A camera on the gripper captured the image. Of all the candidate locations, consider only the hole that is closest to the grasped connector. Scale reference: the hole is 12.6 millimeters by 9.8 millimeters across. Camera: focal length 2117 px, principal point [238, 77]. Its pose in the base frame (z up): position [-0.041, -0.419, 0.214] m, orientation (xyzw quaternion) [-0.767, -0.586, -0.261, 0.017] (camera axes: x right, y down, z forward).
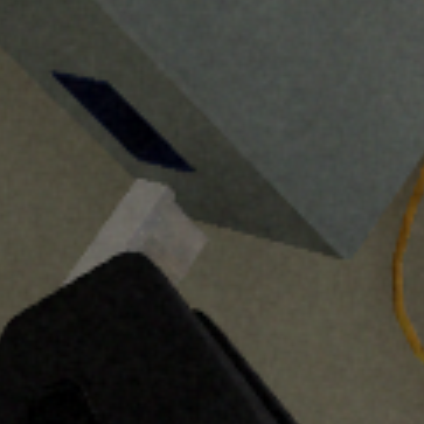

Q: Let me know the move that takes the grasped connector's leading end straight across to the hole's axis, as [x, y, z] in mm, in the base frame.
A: [-2.6, -4.1, -9.0]
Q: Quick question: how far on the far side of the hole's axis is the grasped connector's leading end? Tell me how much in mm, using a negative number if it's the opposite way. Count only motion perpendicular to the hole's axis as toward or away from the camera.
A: -5.8
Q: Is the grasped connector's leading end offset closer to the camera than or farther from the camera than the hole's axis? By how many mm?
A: Closer, 5.8 mm
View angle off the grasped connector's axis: 75°
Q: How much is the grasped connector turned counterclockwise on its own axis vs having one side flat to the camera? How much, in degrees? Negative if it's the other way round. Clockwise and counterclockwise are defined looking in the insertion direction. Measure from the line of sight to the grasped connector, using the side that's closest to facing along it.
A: -35
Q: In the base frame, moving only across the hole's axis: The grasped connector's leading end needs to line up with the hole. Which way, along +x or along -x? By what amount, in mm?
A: -x, 2.6 mm
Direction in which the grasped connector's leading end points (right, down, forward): [0.54, -0.78, 0.32]
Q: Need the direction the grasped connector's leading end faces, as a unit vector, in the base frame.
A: [-0.49, 0.83, -0.26]
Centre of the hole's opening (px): [123, 122]
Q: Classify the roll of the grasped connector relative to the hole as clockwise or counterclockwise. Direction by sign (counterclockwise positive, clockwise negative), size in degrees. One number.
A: -3
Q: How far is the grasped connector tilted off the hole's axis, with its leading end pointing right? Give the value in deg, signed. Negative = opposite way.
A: -1
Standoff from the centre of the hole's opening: 4.8 mm
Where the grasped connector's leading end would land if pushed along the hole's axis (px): [207, 163]
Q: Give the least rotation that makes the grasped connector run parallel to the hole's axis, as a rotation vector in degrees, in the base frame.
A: [1, 0, -1]
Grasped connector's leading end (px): [177, 205]
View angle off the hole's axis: 75°
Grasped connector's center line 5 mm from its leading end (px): [146, 250]
